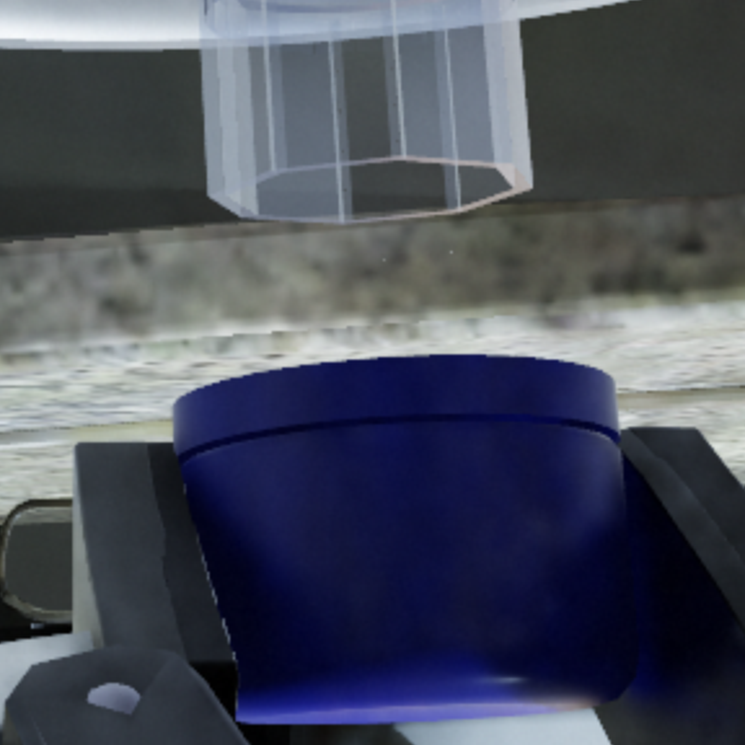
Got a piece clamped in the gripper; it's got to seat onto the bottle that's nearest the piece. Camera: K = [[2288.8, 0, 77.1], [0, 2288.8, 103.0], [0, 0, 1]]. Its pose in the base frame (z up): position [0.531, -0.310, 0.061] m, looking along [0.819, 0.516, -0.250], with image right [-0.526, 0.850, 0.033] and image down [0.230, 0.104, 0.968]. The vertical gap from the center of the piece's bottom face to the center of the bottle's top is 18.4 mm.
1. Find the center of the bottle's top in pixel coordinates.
(371, 193)

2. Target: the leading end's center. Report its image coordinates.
(390, 399)

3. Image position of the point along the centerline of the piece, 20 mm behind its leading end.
(412, 685)

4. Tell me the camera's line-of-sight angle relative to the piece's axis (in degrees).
79.9°

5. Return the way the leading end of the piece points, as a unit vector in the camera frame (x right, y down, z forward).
[-0.03, -0.95, 0.31]

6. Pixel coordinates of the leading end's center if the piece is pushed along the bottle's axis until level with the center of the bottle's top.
(374, 150)

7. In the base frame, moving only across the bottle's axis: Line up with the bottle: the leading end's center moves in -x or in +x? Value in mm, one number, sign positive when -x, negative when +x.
-12.1

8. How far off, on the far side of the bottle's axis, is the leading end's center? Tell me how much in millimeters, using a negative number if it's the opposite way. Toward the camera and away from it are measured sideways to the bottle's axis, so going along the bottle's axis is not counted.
-15.3

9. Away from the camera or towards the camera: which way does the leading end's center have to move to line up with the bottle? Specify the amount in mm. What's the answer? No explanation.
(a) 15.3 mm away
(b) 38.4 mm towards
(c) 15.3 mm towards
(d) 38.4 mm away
a

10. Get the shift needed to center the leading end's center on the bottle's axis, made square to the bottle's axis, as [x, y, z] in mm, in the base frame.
[12.1, 9.5, 0.0]

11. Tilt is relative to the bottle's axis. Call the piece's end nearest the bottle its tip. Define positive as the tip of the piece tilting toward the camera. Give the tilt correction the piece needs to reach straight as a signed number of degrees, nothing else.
3.3

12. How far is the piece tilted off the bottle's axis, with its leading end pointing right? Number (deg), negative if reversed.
-0.5

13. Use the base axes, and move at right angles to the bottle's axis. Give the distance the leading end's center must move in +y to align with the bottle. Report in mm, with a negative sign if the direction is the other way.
9.5
